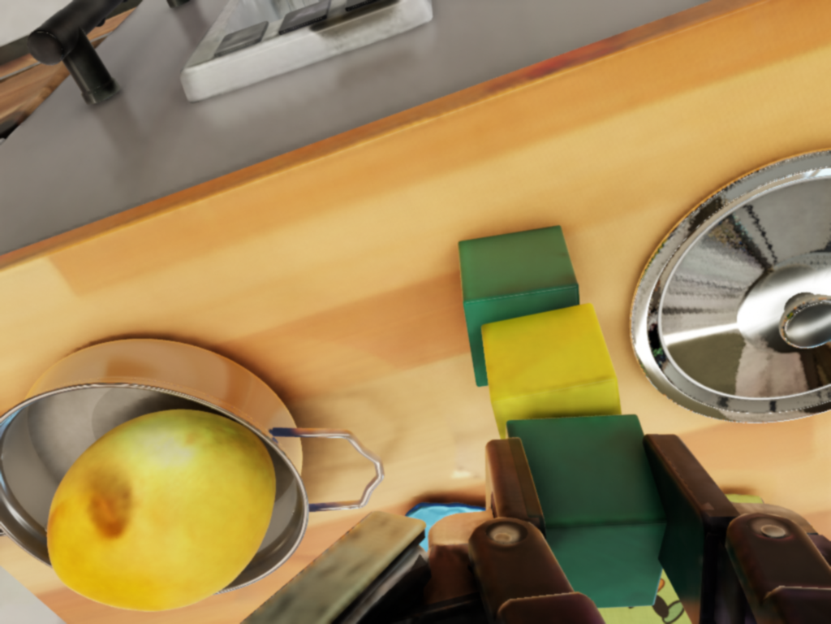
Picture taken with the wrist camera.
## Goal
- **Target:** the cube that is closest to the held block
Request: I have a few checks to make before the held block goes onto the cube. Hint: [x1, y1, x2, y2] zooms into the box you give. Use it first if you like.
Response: [360, 300, 680, 620]
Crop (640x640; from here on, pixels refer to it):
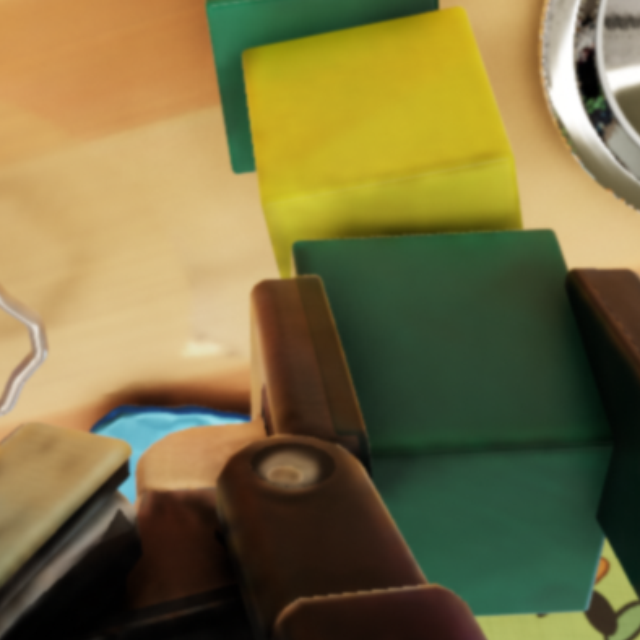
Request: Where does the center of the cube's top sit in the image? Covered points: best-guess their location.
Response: (405, 275)
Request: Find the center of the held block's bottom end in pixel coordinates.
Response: (413, 321)
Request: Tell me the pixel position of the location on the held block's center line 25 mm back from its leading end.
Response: (456, 504)
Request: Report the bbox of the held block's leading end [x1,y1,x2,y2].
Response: [285, 224, 555, 408]
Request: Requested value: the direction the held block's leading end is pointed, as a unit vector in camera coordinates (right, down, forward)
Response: [-0.02, -0.60, 0.80]
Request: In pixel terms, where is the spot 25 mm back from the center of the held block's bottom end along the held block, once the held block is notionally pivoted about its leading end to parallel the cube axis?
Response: (454, 503)
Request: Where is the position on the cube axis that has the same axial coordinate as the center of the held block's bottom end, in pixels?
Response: (412, 305)
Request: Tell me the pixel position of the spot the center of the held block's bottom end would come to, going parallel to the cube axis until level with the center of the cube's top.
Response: (407, 291)
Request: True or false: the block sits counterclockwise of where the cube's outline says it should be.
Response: False.
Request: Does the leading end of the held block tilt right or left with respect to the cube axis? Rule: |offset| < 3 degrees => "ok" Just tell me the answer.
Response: ok
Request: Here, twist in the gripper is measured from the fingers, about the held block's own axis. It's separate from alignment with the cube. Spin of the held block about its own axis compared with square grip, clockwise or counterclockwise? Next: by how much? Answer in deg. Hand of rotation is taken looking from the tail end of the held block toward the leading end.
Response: counterclockwise, 1 degree
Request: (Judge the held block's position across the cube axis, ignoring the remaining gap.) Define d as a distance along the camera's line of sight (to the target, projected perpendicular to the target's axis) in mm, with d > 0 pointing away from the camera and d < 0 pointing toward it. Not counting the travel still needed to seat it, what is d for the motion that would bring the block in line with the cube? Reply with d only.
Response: -3
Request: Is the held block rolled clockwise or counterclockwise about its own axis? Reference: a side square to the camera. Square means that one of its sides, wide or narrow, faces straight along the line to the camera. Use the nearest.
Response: clockwise
